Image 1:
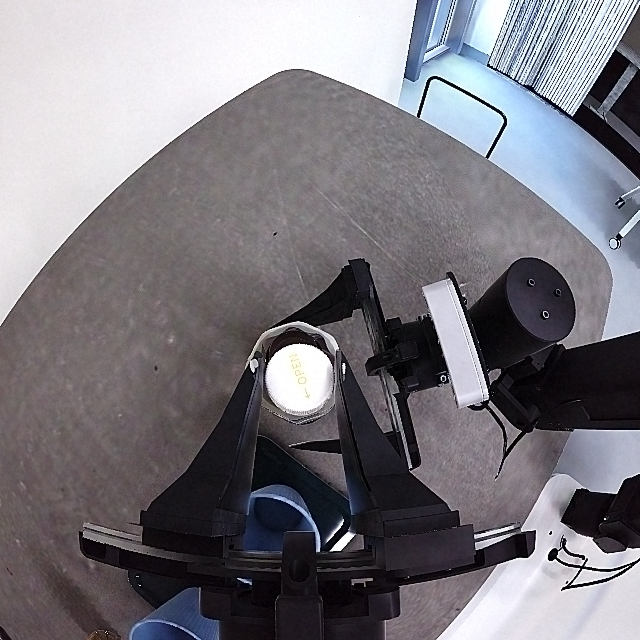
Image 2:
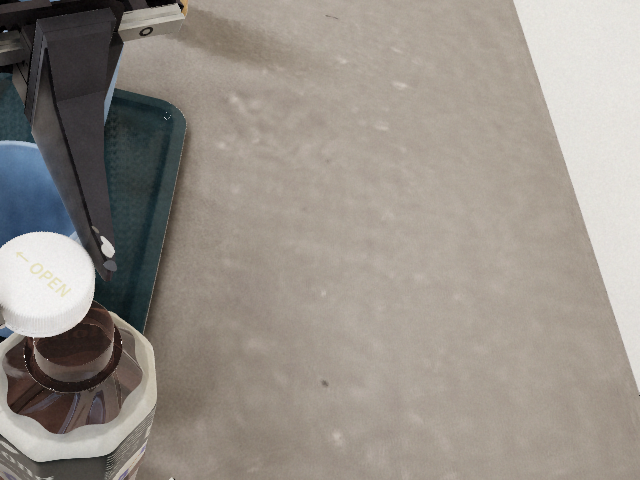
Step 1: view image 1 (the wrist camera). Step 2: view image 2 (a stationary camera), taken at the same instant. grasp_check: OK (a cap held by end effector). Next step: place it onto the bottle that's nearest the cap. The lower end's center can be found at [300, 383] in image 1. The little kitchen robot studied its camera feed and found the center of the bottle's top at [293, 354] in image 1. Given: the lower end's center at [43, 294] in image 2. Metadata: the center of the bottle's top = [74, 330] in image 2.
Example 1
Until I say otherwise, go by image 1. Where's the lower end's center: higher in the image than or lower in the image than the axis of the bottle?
Lower
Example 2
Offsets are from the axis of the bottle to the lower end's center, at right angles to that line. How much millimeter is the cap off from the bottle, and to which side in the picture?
3.4 mm to the right
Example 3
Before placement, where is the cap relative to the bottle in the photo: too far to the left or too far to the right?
It's too far to the right.
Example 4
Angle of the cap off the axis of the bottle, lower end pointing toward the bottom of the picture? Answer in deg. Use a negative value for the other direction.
4
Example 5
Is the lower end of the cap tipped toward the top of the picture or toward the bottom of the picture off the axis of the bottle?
Down
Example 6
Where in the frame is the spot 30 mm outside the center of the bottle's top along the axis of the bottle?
[290, 337]
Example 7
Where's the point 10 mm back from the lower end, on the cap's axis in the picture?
[299, 379]
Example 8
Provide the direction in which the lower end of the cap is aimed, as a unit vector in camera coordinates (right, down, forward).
[-0.04, 0.39, 0.92]
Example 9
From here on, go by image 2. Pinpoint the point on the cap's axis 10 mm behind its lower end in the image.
[42, 279]
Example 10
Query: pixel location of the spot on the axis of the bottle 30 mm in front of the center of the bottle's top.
[74, 282]
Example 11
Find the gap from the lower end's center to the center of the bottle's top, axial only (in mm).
2.9
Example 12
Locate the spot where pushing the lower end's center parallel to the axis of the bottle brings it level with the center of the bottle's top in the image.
[43, 298]
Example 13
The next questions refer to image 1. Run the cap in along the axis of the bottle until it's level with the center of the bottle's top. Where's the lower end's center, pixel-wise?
[300, 384]
